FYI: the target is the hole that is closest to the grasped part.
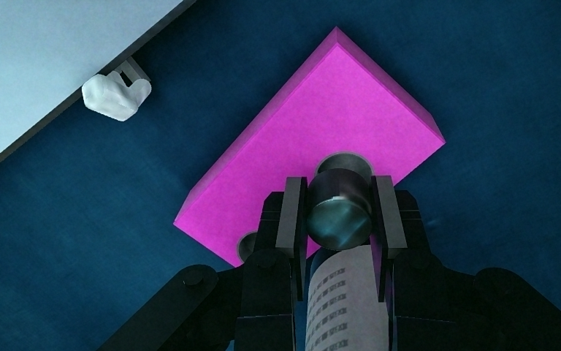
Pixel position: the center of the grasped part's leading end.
[338, 194]

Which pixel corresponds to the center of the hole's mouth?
[344, 178]

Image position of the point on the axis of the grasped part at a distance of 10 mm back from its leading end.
[338, 211]

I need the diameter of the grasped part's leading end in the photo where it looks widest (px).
63

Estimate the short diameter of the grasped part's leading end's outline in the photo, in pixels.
50

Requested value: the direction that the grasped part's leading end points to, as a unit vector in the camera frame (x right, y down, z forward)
[0.09, -0.55, 0.83]

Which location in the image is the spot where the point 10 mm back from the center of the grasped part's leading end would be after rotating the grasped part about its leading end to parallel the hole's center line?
[338, 209]

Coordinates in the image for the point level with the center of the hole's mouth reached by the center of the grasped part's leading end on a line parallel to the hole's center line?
[337, 163]

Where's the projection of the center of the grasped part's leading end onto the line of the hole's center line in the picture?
[345, 210]

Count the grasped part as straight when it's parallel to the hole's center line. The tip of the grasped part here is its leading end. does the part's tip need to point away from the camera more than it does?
yes

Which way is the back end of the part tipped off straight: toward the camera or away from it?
The back end is tipped away from the camera.

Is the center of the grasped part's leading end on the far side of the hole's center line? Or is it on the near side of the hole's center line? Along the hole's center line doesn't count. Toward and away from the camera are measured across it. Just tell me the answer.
Near side

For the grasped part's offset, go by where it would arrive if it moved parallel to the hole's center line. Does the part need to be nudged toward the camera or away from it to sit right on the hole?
Away from it

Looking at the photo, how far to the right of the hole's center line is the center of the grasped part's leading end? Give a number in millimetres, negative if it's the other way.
-3

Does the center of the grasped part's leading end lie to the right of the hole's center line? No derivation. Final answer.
No
